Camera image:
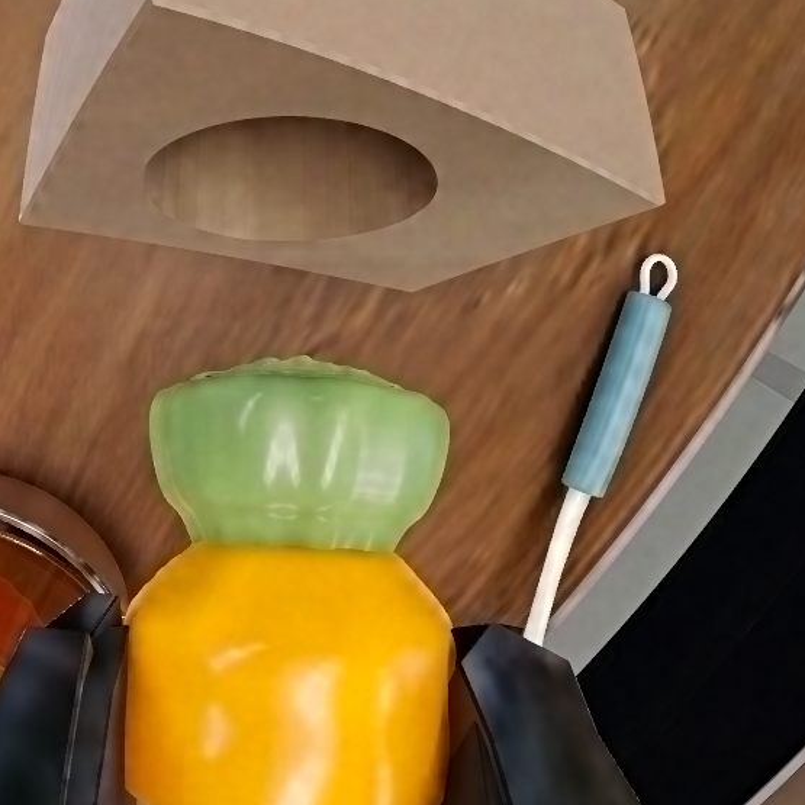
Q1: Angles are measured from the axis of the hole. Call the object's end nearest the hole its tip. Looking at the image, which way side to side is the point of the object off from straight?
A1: Right

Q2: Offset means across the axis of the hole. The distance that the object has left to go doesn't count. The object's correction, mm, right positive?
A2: -2.4 mm

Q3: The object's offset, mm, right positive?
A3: 2.4 mm

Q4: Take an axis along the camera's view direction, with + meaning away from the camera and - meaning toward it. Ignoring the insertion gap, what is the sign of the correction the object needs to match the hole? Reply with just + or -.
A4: +

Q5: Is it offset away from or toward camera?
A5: Toward
